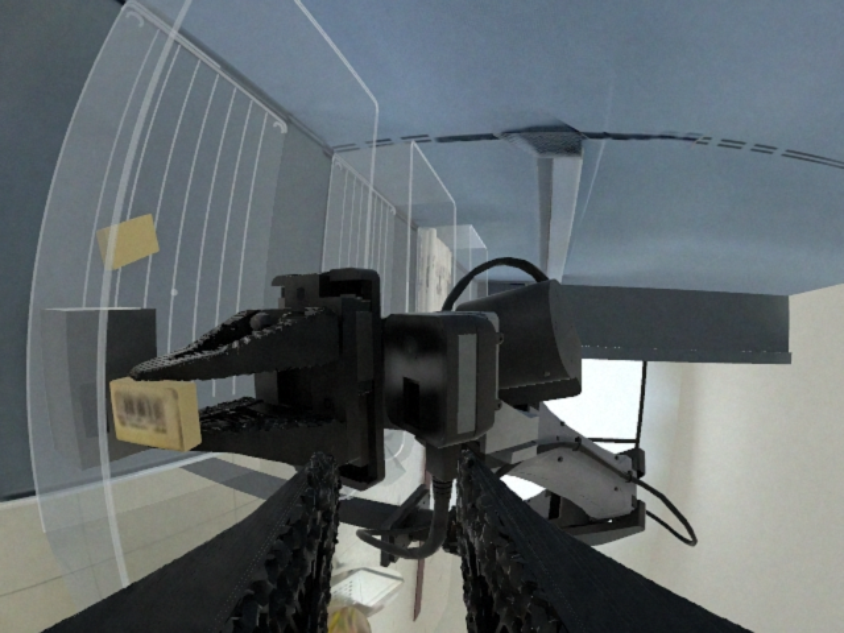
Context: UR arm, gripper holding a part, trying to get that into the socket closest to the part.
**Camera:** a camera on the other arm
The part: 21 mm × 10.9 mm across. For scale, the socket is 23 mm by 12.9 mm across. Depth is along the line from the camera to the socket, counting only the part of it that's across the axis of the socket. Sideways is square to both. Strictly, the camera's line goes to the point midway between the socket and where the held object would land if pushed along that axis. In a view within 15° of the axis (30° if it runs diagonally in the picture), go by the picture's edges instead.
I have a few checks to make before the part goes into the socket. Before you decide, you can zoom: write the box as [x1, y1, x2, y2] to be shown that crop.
[0, 260, 230, 490]
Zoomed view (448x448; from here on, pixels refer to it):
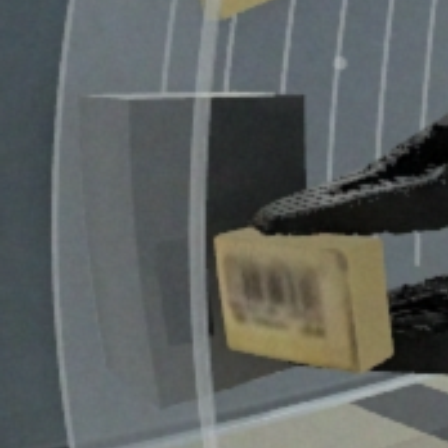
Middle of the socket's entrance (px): (185, 291)
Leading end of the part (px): (237, 287)
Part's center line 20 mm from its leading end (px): (317, 298)
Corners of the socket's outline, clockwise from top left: (155, 243), (203, 235), (215, 335), (168, 348)
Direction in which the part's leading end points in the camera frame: [-1.00, 0.00, 0.04]
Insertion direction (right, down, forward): [-0.95, -0.04, 0.30]
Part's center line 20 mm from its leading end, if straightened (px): (296, 309)
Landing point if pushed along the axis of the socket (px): (164, 256)
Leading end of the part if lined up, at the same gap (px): (261, 325)

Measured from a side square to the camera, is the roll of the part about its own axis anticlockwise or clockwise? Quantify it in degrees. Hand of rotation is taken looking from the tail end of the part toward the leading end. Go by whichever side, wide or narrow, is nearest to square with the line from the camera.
Anticlockwise, 18.1°

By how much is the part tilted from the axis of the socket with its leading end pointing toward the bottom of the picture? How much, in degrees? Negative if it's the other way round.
8.9

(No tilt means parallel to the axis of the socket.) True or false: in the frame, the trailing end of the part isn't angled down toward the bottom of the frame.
True

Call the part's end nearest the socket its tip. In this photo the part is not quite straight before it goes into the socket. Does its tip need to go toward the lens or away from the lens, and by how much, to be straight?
Away from the lens, 12.6°

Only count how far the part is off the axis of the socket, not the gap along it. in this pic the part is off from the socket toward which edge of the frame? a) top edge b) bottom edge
a

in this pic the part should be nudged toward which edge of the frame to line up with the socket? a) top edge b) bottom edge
b

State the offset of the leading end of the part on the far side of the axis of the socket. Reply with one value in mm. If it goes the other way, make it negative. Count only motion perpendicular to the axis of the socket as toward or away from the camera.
-8

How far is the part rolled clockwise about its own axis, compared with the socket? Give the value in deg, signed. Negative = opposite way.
0.3
